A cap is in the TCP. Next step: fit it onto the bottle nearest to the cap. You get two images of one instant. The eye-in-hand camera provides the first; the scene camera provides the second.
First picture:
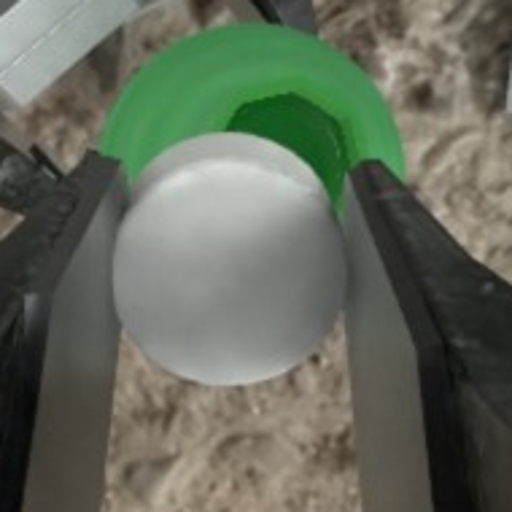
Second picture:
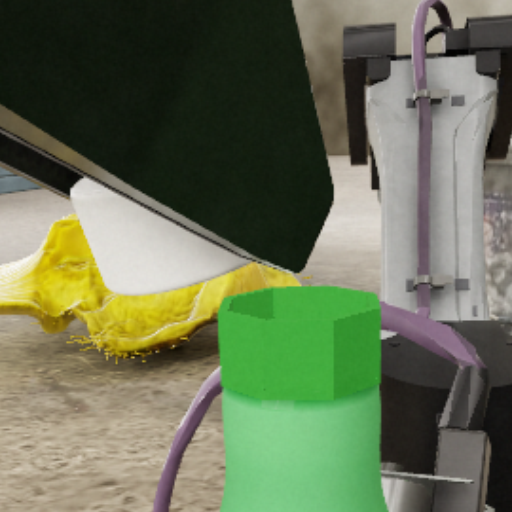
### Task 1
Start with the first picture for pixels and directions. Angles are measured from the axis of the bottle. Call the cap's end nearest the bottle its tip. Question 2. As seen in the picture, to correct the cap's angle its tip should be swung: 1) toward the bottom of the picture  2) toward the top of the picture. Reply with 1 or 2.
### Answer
1
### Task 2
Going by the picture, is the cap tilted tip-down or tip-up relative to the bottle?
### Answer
tip-up
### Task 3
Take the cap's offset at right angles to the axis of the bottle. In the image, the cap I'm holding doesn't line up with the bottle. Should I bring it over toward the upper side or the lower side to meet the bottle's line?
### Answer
upper
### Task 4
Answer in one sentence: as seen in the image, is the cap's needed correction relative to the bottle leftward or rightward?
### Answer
Its needed correction is rightward.
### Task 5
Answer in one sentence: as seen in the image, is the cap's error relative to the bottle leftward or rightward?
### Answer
Its error is leftward.
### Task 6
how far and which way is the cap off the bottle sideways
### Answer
8.8 mm left
